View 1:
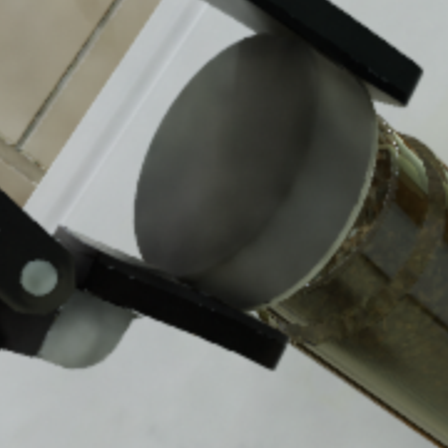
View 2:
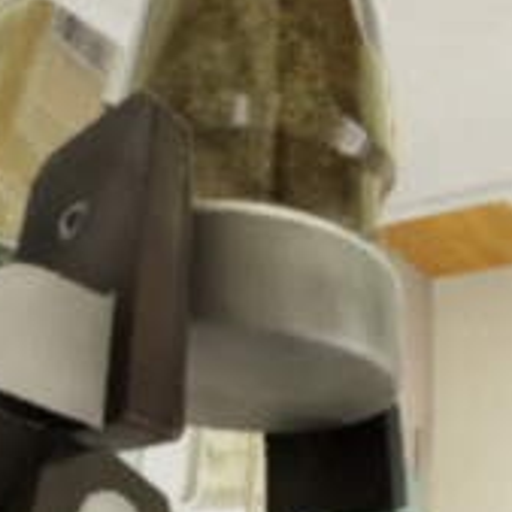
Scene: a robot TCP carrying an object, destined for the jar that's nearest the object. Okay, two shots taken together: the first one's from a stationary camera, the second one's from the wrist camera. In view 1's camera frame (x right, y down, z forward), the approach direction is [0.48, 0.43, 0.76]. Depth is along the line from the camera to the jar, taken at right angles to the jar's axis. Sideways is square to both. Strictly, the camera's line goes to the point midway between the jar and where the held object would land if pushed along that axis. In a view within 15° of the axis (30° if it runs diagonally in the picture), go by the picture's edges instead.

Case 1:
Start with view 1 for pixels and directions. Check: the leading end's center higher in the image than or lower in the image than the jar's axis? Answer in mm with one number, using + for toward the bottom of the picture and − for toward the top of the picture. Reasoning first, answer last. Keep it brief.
Leading end at (280, 187), jar at (302, 198)
Gap along the axis ≈ 5.6 mm
Pushed straight on, it lands at (300, 204)
Its miss has a component of 5.5 px toward the bottom of the picture
Scale that way ≈ 5.81 px/mm
Offset = 5.5 / 5.81 = 0.9 mm
So: +0.9
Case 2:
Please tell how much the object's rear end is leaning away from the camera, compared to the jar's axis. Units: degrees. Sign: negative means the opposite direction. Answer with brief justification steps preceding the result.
If it were straight, the object would be seen about 51° from end-on
It's seen about 56° from end-on
Its rear end leans 56 - 51 = 5° further from the camera, so its leading end points nearer to the camera
So: +5
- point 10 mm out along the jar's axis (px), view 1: (267, 168)
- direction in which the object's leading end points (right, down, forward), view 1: [0.62, 0.34, 0.70]
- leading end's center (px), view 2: (233, 298)
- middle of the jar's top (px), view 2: (242, 261)
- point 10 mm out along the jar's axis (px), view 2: (236, 331)
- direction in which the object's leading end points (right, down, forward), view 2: [0.11, -0.86, 0.49]
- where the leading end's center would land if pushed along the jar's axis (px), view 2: (236, 259)
